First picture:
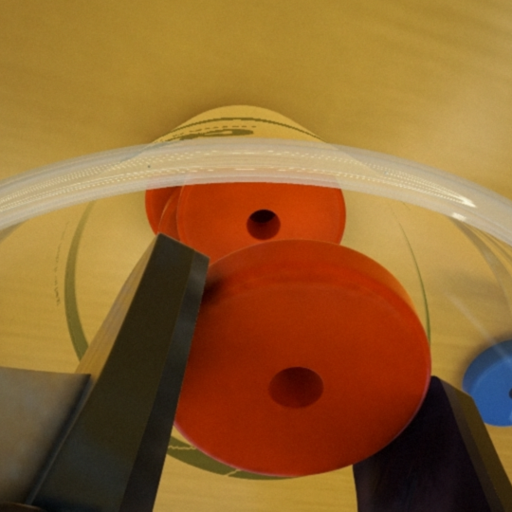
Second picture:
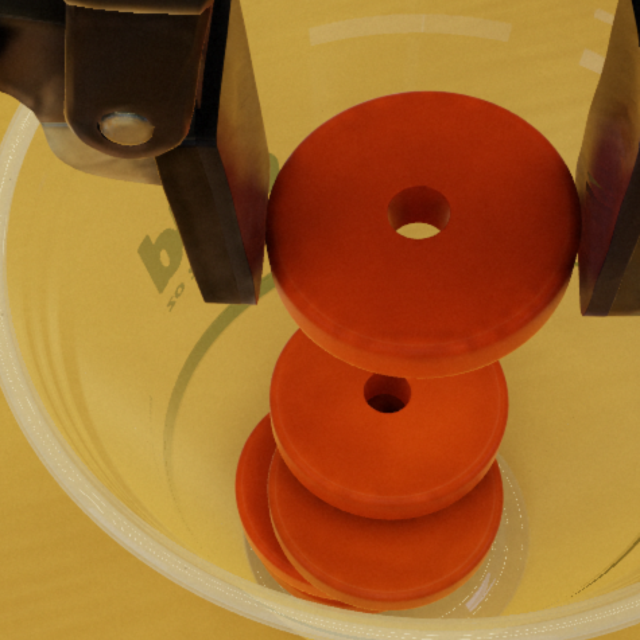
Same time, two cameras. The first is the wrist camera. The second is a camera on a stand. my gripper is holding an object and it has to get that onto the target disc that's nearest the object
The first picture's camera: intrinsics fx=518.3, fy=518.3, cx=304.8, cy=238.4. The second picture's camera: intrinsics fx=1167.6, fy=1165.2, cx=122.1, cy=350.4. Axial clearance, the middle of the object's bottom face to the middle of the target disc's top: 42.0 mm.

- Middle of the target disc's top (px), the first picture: x=263, y=225
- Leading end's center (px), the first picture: x=293, y=345
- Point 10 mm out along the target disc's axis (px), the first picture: x=265, y=246
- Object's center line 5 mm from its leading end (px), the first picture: x=295, y=367
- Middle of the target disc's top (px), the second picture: x=387, y=391
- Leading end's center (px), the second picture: x=417, y=248
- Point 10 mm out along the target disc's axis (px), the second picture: x=390, y=364
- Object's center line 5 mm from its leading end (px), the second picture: x=418, y=228
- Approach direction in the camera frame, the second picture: [0.16, 0.45, 0.88]
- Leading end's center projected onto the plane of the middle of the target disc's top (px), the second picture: x=400, y=384
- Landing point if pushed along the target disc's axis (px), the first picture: x=274, y=224

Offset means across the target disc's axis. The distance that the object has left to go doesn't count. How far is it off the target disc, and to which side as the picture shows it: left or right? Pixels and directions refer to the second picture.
2.0 mm to the right

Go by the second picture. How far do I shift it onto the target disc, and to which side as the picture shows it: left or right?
2.0 mm to the left

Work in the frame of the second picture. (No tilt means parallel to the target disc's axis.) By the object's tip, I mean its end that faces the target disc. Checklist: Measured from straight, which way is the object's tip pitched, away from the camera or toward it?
The tip is pitched 2° away from the camera.

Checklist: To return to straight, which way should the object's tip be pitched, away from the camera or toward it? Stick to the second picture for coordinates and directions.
The tip should be pitched 2° toward the camera.

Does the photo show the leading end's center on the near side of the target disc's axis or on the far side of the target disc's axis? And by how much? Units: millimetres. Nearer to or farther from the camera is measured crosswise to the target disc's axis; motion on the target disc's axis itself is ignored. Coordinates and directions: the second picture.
1.5 mm to the far side
